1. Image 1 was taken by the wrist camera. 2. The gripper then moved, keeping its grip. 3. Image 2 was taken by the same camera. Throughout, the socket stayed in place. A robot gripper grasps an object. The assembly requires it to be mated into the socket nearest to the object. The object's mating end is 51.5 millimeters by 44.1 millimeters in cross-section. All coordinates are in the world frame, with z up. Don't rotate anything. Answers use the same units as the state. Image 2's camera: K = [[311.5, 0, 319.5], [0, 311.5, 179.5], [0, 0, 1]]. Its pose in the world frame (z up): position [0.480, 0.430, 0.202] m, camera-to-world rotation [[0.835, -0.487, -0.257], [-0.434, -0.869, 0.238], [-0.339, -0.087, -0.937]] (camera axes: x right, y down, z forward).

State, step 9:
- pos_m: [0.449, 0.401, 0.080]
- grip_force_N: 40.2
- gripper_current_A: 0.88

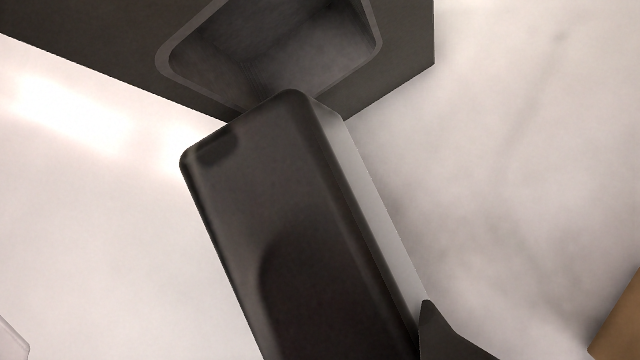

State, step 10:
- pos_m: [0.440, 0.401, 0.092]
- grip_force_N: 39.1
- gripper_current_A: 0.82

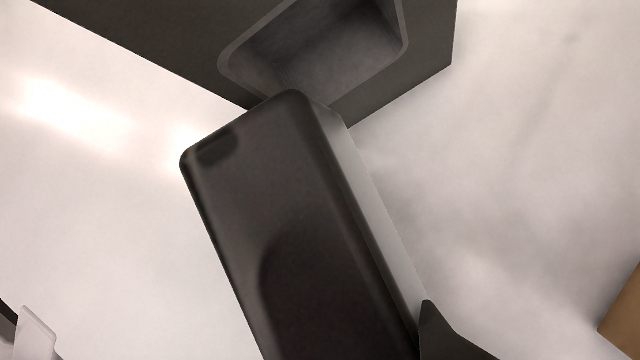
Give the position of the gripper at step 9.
[0.449, 0.401, 0.080]
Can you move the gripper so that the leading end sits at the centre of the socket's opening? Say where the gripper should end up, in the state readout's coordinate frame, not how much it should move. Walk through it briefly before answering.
Now at [0.440, 0.401, 0.092]
Move by [0.030, 0.008, 0.001]
x: 0.440 + 0.030 = 0.470
y: 0.401 + 0.008 = 0.409
z: 0.092 + 0.001 = 0.093
So: [0.470, 0.409, 0.093]
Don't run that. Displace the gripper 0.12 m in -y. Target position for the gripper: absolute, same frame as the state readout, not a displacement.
[0.440, 0.281, 0.092]
